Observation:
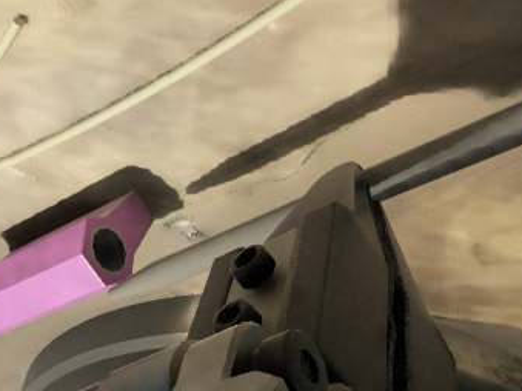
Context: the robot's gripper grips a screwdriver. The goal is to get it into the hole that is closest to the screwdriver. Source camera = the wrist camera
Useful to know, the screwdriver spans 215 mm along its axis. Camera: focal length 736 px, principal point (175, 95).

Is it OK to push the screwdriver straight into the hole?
Not yet. Tilt the screwdriver's back end 2 degrees farther from the camera, pivoting on its leading end. Move the screwdriver 9.1 mm up in the image and 5.4 mm farther from the camera. Then push it straight in.

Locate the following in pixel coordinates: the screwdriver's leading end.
(112, 294)

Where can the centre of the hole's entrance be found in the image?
(109, 249)

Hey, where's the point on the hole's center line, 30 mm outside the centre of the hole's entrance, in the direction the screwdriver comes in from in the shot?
(209, 204)

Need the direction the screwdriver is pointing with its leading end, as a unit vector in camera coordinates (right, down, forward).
[-0.71, 0.43, 0.56]

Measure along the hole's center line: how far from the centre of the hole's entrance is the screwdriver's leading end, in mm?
0.9 mm

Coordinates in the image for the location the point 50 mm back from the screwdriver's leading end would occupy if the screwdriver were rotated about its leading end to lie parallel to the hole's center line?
(301, 217)

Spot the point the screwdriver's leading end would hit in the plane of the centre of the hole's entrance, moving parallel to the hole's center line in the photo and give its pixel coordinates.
(109, 295)
